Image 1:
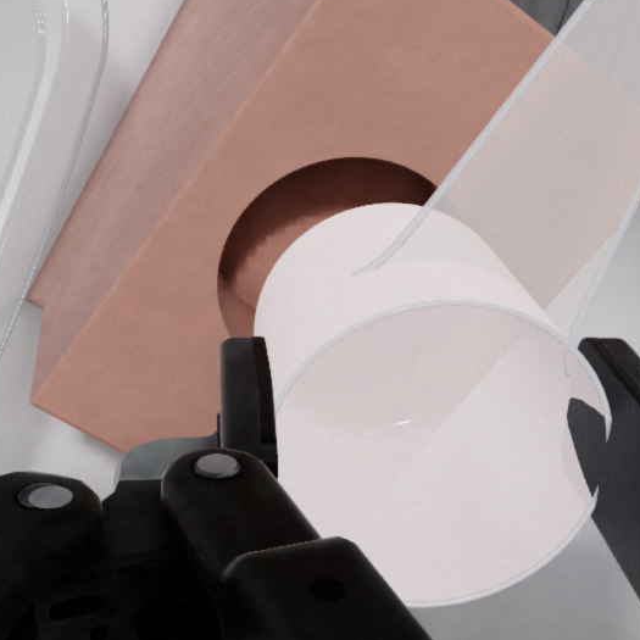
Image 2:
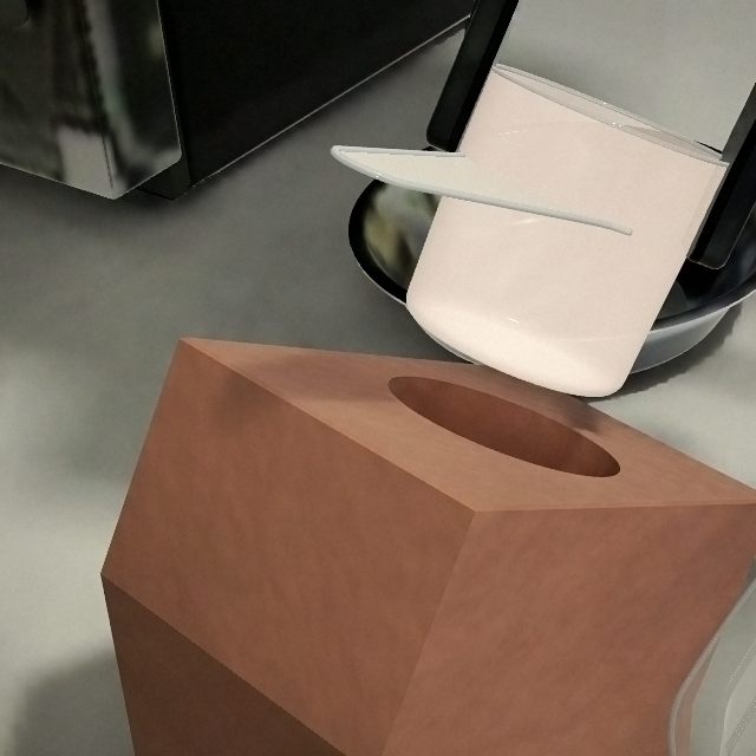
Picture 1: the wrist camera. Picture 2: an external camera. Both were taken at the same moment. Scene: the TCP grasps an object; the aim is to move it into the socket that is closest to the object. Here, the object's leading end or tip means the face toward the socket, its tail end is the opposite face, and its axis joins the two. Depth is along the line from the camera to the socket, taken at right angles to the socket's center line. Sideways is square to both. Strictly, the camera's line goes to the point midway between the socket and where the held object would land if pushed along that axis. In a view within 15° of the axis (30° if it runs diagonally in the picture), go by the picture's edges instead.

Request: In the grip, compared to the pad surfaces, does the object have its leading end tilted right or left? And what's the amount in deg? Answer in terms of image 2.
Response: Right, 1°

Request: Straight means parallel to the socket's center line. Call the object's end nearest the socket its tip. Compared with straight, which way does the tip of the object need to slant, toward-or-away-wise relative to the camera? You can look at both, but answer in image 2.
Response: Toward the camera

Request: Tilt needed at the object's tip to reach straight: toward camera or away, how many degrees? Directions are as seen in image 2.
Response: Toward, 2°

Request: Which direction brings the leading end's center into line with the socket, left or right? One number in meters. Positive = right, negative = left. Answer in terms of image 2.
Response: +0.004

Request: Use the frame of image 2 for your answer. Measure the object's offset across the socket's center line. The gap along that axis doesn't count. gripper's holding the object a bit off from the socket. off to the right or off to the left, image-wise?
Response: to the left

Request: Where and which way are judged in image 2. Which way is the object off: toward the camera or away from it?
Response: Away from the camera, 1 mm.

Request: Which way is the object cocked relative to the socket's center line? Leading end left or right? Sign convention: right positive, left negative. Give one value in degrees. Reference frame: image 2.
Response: -2

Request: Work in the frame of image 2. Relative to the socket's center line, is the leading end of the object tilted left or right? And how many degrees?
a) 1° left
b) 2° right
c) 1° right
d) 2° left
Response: d

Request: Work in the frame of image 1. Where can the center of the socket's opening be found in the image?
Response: (345, 281)

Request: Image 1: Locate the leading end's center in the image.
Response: (380, 320)

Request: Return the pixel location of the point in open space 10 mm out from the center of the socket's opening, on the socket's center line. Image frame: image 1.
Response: (355, 304)

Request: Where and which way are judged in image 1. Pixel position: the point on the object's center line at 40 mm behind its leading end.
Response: (425, 435)

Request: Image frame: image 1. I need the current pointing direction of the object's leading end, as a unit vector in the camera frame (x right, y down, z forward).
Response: [-0.04, -0.43, 0.90]

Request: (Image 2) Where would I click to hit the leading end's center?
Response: (509, 350)

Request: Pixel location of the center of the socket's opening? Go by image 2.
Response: (504, 424)

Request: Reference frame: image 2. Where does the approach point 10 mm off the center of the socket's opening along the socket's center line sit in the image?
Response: (522, 376)

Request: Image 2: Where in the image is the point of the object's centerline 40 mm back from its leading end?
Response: (593, 153)

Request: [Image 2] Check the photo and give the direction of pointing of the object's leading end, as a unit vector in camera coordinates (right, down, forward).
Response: [-0.37, 0.90, 0.25]

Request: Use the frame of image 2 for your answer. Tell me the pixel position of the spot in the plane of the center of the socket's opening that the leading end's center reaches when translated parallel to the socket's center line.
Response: (484, 415)

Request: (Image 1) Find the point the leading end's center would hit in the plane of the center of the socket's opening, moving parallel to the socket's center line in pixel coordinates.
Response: (366, 288)

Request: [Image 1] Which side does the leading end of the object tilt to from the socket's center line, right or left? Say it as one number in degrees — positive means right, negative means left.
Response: +1
